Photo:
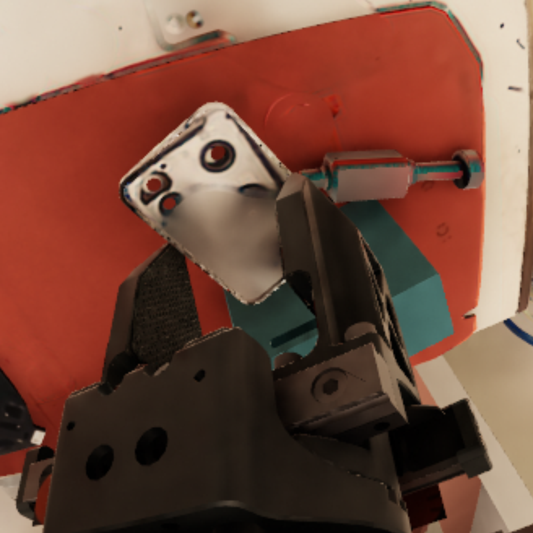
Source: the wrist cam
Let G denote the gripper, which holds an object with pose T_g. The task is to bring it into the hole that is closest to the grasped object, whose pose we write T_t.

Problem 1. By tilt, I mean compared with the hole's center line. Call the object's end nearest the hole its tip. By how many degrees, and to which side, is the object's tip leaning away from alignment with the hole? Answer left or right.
14 degrees, right
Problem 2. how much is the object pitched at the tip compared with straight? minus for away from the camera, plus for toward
-3°
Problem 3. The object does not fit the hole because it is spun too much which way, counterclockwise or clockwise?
counterclockwise
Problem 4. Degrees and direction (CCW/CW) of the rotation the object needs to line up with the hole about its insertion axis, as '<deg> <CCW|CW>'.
4 CW
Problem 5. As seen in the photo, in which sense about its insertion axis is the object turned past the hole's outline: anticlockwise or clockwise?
anticlockwise
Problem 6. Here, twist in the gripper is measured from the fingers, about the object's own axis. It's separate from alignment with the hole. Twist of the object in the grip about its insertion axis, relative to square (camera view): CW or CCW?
CCW
